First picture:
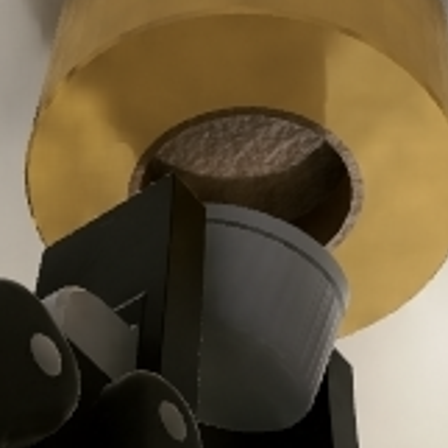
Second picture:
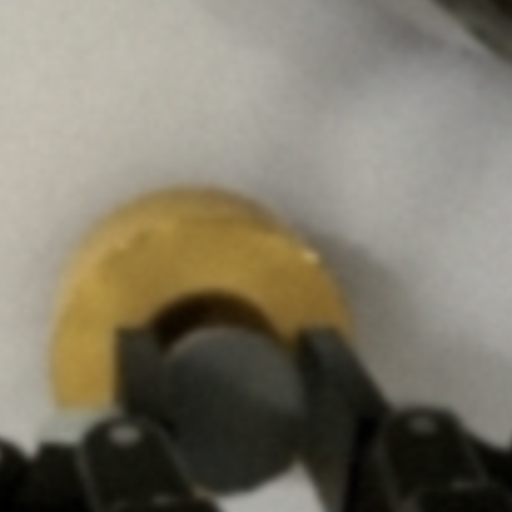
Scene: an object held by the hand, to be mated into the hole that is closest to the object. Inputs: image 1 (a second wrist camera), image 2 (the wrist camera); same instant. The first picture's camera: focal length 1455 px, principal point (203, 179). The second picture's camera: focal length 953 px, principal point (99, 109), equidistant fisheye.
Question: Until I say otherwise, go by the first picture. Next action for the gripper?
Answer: Tilt the object's back end 16° right and 13° closer to the camera, pivoting on its leading end. Shift the object 1 mm farther from the camera. Then push it straight in.
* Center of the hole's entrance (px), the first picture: (244, 198)
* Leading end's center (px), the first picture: (243, 271)
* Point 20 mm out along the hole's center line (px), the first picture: (238, 298)
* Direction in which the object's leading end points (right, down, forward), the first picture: [0.34, -0.74, 0.58]
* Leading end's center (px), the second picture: (218, 405)
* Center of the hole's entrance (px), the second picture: (205, 368)
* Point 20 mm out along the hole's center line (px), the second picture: (219, 410)
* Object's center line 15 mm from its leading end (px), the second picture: (231, 411)
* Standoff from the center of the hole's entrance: 16 mm
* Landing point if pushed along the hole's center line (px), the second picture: (207, 373)
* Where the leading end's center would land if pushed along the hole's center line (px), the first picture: (248, 193)

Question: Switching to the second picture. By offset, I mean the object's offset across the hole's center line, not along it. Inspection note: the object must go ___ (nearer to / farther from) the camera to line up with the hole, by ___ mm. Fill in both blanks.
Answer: Nearer to, 1 mm

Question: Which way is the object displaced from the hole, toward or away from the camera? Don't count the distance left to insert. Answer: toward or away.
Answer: away
